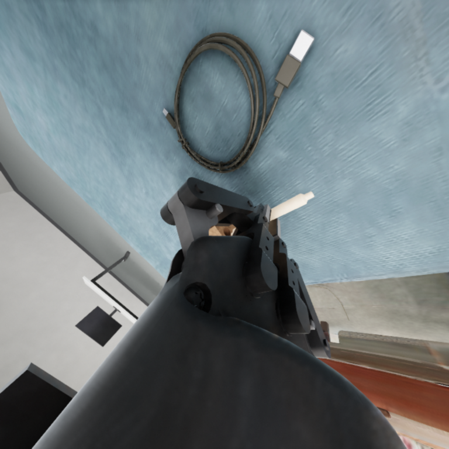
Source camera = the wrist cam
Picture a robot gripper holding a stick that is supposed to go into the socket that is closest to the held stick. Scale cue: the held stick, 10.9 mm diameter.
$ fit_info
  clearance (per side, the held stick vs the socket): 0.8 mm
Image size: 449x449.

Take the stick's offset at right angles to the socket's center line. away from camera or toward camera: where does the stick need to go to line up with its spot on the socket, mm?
toward camera, 3.0 mm
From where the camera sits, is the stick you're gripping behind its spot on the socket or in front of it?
Behind
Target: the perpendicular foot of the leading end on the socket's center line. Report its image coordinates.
x=228, y=231
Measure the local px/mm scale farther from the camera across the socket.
0.5
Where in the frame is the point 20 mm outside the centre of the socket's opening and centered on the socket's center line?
x=237, y=226
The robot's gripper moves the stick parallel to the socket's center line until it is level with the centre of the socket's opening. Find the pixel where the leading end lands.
x=230, y=235
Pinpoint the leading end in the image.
x=231, y=234
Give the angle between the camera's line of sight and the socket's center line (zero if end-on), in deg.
49
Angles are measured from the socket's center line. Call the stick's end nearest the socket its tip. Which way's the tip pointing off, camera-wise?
Toward the camera.
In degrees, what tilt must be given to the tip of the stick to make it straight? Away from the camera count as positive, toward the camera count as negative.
+3°
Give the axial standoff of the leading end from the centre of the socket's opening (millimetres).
2.7
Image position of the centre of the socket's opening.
x=227, y=232
